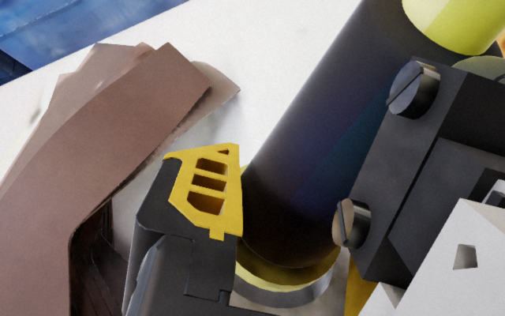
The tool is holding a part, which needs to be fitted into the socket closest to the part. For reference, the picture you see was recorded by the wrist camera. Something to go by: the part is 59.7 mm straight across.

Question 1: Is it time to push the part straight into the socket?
No. Swing the part's tail end 11° to the left and 16° away from the viewer, pivoting on its leading end. Shift the part 2.7 mm to the right. Then push it straight in.

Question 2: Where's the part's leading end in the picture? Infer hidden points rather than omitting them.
[274, 225]

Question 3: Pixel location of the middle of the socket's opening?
[271, 250]

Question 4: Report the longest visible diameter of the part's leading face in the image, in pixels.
132 px

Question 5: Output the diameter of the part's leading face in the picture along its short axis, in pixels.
112 px

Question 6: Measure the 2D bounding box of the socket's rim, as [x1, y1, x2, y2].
[209, 205, 332, 308]

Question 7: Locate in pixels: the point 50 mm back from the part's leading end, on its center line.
[321, 169]

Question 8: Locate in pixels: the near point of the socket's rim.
[253, 302]

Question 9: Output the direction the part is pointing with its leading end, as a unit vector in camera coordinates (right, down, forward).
[-0.29, 0.54, 0.79]

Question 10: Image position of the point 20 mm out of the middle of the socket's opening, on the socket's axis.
[282, 222]

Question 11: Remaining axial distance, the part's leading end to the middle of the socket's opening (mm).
16.2 mm

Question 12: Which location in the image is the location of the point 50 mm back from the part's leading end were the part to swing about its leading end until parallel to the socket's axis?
[306, 136]

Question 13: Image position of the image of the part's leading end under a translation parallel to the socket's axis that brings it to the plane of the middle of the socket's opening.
[266, 247]
